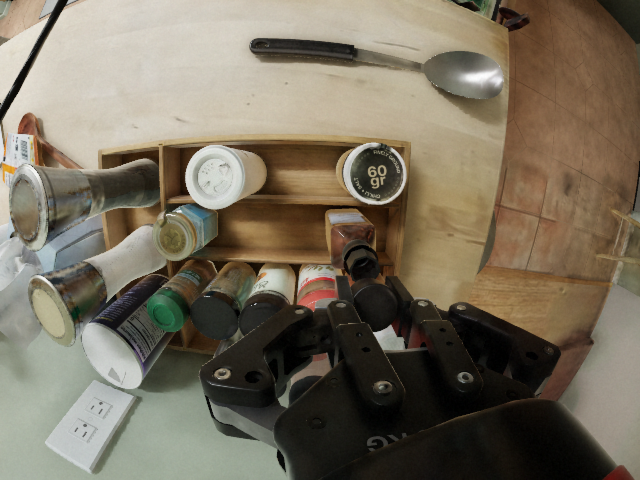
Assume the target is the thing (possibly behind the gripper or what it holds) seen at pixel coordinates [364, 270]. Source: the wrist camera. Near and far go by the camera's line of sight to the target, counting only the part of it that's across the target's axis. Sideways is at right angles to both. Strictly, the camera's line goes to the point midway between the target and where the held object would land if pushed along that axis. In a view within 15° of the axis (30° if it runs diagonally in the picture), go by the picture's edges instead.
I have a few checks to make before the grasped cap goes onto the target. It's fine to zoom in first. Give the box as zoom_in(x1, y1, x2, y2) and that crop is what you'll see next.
zoom_in(310, 250, 420, 360)
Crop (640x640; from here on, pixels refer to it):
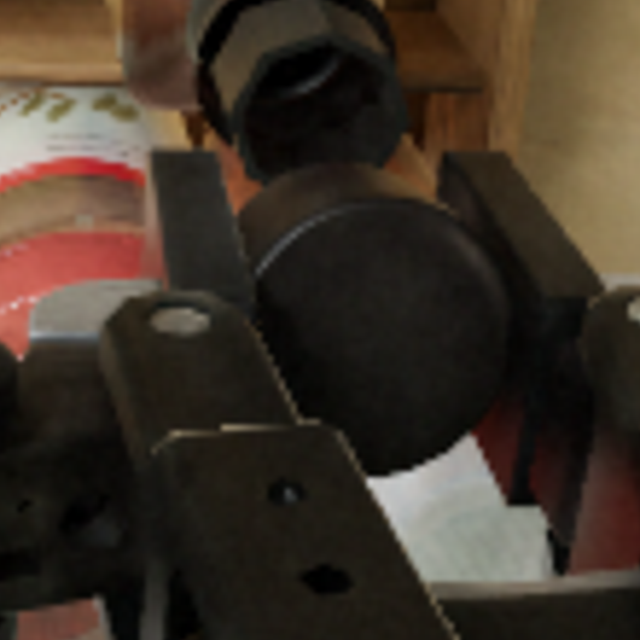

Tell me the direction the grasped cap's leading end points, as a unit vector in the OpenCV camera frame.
[-0.03, -0.04, 1.00]

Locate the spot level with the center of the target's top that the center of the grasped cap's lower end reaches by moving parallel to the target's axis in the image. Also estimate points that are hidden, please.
[291, 182]

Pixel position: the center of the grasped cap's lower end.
[334, 286]

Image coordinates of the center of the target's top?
[319, 120]

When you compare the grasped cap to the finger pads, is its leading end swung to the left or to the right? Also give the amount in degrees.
0°

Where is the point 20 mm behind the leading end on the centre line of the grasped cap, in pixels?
[377, 343]

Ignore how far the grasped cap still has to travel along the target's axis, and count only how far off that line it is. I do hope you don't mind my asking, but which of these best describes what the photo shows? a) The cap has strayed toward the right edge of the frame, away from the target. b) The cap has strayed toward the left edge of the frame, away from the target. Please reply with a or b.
b

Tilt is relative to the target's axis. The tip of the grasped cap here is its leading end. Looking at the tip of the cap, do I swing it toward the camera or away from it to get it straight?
Toward

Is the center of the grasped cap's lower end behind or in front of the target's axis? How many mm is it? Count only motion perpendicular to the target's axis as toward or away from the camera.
Behind, 5.8 mm

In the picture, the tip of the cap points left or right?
left

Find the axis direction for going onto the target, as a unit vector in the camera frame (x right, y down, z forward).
[-0.03, -0.26, 0.96]

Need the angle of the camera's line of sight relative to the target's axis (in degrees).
24°
